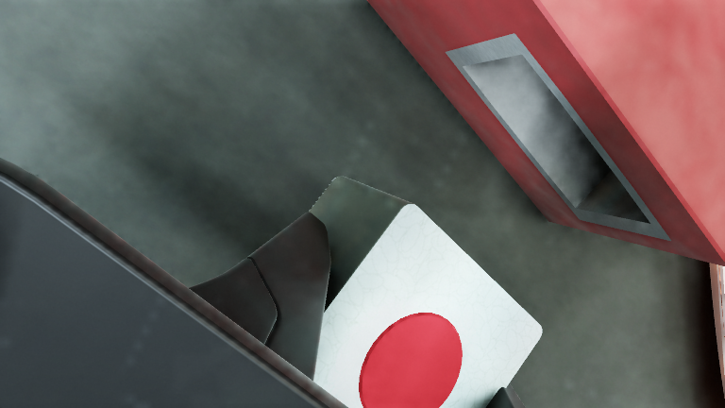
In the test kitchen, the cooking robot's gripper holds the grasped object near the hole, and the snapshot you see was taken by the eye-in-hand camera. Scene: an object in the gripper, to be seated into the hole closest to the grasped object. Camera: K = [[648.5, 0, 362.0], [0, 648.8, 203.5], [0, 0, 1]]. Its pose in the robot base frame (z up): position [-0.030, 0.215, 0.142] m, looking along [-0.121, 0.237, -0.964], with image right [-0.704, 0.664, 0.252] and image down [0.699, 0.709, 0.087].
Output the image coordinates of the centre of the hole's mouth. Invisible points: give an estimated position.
(552, 141)
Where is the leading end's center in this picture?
(443, 251)
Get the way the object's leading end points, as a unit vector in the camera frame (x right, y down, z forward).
[0.60, -0.79, 0.14]
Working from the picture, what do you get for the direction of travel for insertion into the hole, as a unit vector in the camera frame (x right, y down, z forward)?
[0.70, -0.70, 0.12]
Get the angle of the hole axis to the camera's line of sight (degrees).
67.9 degrees
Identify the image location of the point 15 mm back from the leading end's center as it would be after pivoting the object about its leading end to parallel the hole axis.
(380, 316)
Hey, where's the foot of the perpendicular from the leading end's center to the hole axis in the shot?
(438, 259)
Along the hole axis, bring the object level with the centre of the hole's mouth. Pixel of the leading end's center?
(568, 122)
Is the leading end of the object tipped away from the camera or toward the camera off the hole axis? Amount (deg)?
away, 0.1 degrees
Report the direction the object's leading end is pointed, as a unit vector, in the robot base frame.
[-0.99, -0.13, -0.05]
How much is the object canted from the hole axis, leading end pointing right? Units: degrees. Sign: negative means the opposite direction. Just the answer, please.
-7.9
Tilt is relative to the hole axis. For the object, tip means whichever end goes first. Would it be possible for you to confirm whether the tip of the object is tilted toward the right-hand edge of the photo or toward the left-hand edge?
It is tilted toward the left-hand edge.
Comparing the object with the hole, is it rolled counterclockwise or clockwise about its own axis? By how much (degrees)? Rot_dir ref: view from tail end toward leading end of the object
clockwise, 13.9 degrees
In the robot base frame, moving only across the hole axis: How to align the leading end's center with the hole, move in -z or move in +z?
-z
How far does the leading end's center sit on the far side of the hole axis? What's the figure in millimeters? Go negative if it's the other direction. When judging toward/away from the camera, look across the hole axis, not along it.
-11.1
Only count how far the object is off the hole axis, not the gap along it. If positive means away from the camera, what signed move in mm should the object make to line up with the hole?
+11.1 mm
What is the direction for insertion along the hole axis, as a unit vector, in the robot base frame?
[-1.00, 0.00, 0.00]
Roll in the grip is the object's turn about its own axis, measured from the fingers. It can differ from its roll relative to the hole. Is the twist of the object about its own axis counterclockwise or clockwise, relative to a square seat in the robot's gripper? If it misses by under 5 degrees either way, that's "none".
clockwise
